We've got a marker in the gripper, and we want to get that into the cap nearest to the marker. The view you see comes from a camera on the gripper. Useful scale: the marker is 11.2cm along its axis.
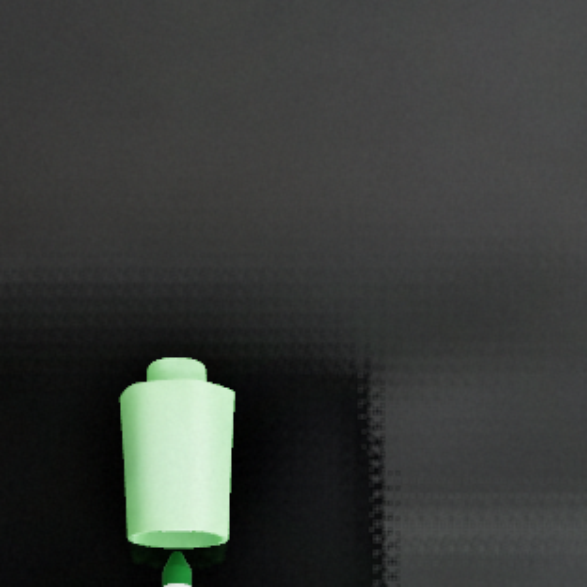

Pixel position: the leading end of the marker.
(176, 553)
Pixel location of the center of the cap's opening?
(177, 539)
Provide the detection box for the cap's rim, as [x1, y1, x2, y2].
[132, 530, 223, 547]
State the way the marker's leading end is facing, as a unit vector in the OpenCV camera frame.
[0.02, -0.70, 0.72]
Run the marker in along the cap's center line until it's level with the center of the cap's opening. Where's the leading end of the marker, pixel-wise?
(176, 539)
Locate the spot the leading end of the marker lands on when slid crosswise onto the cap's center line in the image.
(178, 553)
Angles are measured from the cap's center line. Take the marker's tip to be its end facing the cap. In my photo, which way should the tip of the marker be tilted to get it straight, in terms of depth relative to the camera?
Toward the camera
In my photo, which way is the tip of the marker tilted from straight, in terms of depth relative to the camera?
Away from the camera
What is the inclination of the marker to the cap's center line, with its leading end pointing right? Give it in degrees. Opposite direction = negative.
-0.1
